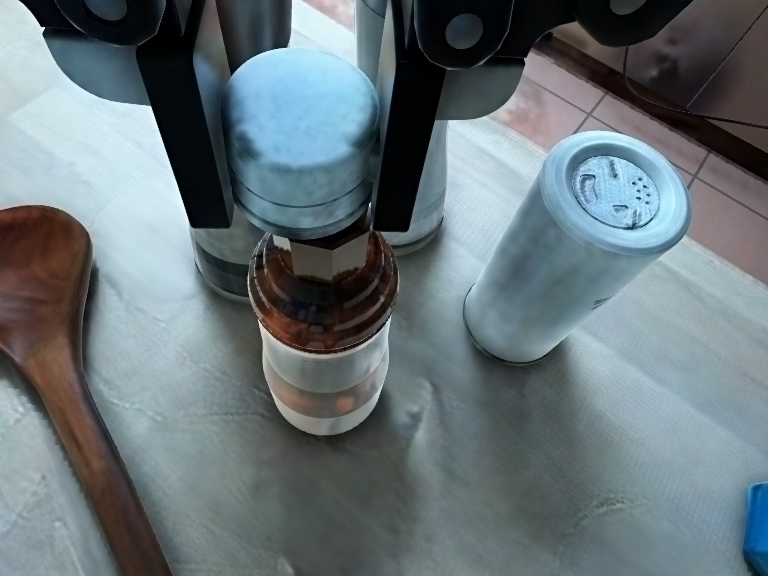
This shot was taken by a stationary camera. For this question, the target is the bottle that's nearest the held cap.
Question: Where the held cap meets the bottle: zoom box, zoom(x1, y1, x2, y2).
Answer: zoom(190, 0, 460, 270)
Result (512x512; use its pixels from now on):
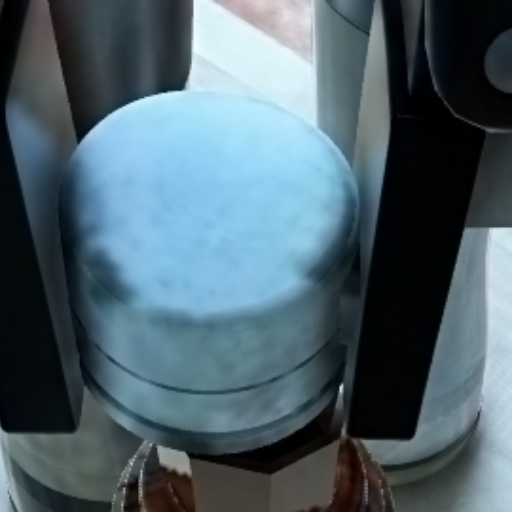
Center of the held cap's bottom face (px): (215, 335)
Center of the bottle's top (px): (253, 385)
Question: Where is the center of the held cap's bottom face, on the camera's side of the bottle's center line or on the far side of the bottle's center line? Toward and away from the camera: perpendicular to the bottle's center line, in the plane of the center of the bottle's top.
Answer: Camera's side
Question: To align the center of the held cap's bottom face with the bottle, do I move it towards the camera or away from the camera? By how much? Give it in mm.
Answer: 1.1 mm away
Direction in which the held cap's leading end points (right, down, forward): [-0.11, 0.40, 0.91]
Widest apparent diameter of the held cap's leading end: 279 px
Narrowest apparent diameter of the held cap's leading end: 230 px
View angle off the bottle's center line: 35.0°
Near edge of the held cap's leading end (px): (219, 457)
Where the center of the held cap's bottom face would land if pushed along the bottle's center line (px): (219, 393)
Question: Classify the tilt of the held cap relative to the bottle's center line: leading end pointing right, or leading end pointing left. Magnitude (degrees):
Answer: 0.8° left
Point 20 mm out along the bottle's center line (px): (251, 269)
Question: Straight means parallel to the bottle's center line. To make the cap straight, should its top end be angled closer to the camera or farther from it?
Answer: It should be angled farther from the camera.
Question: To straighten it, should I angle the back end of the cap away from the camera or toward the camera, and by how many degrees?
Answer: Away from the camera, 2.3 degrees
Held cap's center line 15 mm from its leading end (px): (211, 239)
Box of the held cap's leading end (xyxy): [73, 225, 351, 457]
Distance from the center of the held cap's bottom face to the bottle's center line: 4.1 mm
